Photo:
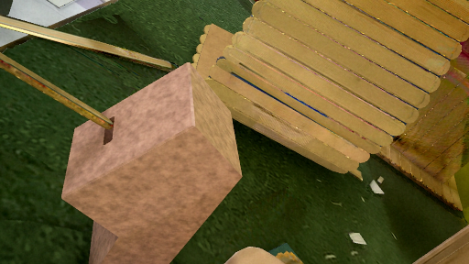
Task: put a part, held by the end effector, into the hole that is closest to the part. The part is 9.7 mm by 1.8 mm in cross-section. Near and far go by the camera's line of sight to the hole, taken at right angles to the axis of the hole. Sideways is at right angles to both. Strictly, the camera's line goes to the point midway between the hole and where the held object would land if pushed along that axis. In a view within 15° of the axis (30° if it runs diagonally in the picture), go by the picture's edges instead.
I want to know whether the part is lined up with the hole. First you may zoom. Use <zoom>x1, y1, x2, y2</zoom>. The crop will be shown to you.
<zoom>0, 20, 170, 190</zoom>
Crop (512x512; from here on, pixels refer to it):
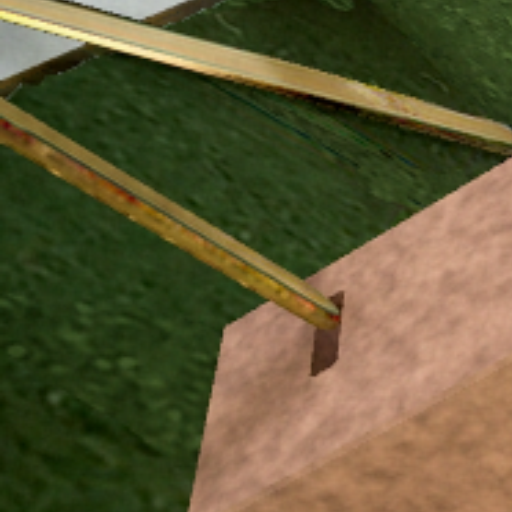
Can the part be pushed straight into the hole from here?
No. Tilt the part's tail end 10 degrees toward the top of the picture and 8 degrees to the near side, pivoting on its leading end. Turn it 27 degrees clockwise, as seen from its tail end. Shift the part 1.6 mm toward the bottom of the picture. Then slide it straight in.
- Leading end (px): (337, 320)
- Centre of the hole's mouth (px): (327, 332)
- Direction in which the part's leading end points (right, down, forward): [0.69, 0.49, 0.54]
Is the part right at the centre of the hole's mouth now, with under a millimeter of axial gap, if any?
Yes
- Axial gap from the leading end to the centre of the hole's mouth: 0.3 mm
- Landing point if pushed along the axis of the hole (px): (339, 322)
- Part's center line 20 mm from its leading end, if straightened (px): (191, 189)
